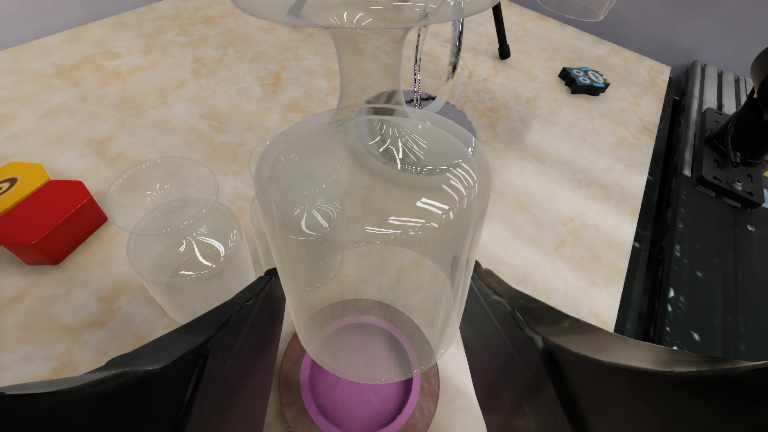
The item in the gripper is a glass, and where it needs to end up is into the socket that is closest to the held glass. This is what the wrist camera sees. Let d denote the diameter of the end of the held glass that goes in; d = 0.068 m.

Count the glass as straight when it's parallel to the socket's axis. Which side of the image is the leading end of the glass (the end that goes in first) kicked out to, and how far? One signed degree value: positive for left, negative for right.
-9°
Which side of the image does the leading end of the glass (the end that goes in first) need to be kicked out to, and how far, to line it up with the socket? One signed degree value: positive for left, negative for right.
9°
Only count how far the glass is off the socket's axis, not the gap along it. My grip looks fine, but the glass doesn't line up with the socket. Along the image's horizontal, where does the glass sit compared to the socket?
To the left of it.
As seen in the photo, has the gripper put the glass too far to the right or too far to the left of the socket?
It has put it too far to the left.
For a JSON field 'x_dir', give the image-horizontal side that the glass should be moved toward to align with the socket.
right
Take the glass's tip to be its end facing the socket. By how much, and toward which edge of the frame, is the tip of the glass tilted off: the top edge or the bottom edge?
11° toward the bottom edge
